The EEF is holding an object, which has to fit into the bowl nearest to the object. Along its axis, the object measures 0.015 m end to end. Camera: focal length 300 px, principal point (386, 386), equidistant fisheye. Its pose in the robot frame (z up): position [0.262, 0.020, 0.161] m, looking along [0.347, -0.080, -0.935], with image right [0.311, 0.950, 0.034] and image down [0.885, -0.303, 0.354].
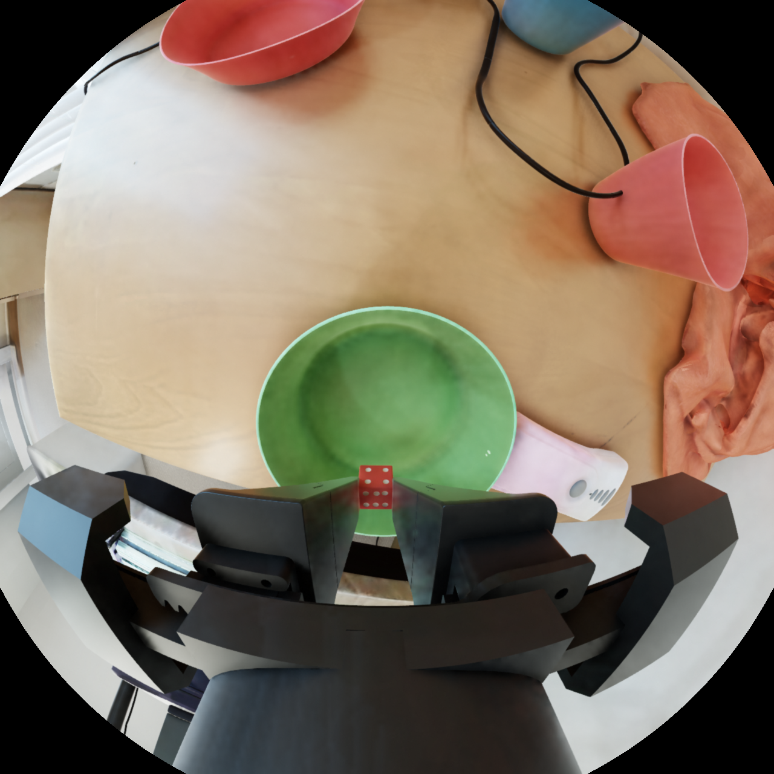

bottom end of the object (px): (375, 476)
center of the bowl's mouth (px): (387, 445)
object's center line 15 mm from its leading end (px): (375, 499)
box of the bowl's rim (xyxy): [259, 309, 514, 534]
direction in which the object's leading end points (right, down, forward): [-0.02, -0.44, 0.90]
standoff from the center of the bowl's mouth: 2 mm
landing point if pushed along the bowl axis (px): (375, 473)
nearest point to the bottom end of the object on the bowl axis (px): (388, 448)
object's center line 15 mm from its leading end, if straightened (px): (376, 497)

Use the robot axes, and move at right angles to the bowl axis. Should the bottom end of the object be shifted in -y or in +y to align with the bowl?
+y

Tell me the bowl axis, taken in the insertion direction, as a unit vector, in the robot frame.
[0.00, 0.00, -1.00]

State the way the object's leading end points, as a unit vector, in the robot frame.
[-0.09, 0.04, -1.00]

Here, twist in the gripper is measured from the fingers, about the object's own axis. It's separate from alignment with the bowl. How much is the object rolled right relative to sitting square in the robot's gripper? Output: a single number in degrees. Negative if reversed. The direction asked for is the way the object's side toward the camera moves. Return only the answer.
0

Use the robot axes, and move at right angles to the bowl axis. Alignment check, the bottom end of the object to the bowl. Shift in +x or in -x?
-x

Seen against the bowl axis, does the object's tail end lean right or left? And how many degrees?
left, 1 degree

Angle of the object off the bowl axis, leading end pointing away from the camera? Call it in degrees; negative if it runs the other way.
-6

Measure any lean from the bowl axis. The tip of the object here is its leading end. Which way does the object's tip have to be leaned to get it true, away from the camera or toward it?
Away

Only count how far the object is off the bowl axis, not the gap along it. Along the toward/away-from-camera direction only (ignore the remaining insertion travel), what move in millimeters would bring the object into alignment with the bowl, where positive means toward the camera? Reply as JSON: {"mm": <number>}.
{"mm": 15}
